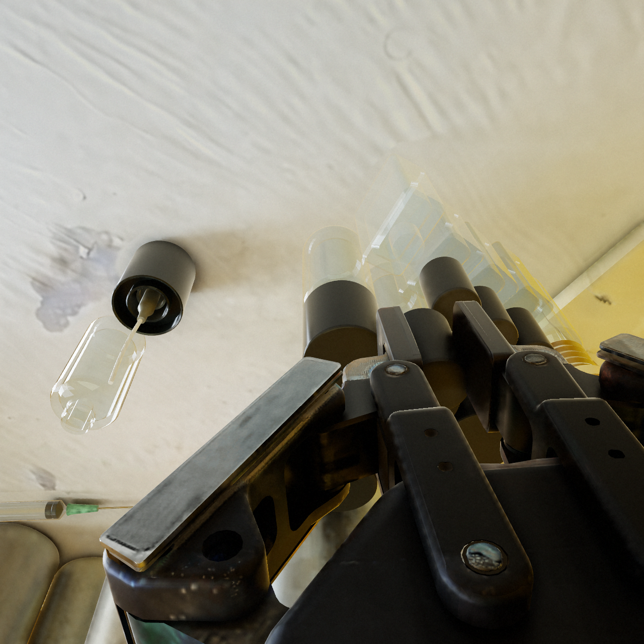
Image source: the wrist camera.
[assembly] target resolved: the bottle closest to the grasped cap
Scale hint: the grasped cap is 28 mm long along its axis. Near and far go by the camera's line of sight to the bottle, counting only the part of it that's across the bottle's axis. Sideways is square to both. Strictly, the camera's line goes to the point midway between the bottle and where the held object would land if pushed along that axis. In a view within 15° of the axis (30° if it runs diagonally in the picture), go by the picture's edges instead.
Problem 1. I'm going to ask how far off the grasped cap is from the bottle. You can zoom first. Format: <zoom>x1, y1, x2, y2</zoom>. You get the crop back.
<zoom>350, 210, 580, 440</zoom>
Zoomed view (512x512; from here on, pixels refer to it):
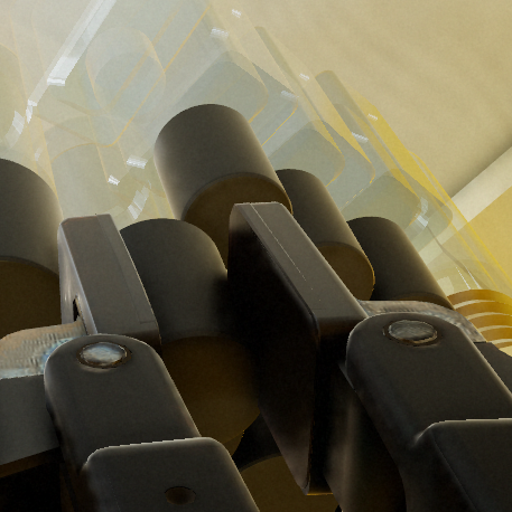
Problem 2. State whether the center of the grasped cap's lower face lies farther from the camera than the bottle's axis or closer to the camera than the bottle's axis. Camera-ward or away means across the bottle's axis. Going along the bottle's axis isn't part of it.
farther
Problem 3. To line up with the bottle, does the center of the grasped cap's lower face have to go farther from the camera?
no
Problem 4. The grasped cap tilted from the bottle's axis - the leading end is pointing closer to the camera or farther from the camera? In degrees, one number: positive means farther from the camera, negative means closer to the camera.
0
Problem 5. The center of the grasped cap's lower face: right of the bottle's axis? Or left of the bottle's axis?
left
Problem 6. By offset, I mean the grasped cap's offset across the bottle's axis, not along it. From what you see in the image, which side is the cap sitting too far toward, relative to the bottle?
The left
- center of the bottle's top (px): (130, 85)
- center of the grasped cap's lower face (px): (154, 275)
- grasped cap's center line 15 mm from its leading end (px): (174, 337)
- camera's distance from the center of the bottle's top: 22.6 cm
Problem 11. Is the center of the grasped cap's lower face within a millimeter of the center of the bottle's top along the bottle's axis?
no
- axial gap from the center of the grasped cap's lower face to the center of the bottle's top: 49 mm
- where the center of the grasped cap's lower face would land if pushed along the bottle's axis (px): (106, 122)
